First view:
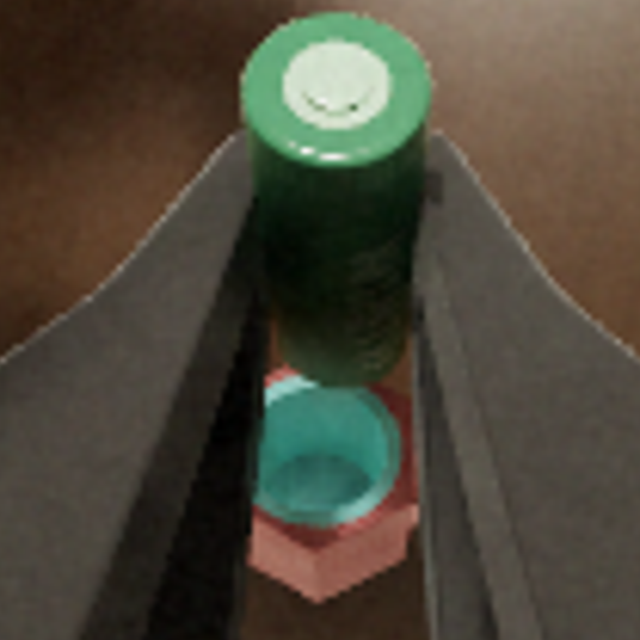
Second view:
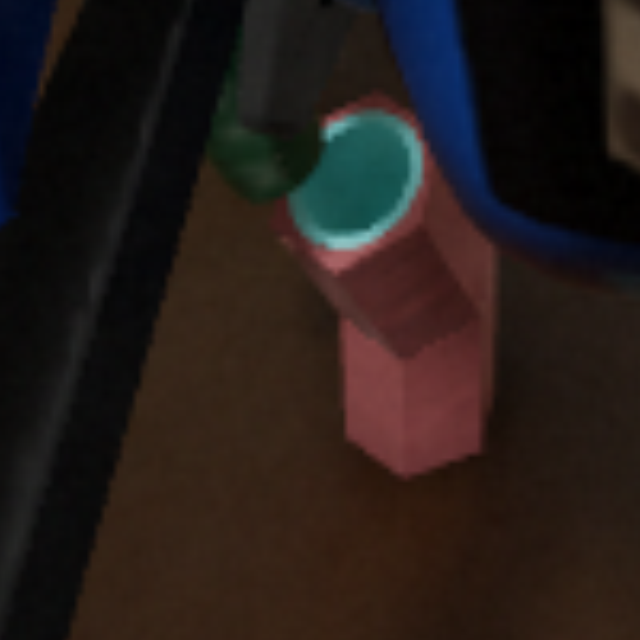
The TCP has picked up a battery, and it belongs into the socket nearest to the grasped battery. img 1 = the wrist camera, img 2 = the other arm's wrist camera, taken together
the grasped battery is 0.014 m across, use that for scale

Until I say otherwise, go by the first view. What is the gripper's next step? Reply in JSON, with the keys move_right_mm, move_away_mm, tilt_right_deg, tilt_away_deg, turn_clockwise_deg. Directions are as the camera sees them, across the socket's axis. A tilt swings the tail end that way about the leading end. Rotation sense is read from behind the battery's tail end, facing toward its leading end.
{"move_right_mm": -3.0, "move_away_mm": -6.3, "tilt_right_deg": 1, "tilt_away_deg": 0, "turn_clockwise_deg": 0}
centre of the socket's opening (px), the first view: (316, 449)
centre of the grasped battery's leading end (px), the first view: (342, 331)
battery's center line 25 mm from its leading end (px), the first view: (339, 230)
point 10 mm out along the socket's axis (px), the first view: (315, 425)
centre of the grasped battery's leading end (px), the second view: (275, 151)
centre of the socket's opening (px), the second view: (356, 177)
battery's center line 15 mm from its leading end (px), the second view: (241, 102)
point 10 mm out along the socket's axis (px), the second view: (337, 149)
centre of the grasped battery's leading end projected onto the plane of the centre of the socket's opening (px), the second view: (327, 222)
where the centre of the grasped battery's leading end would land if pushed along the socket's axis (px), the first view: (341, 402)
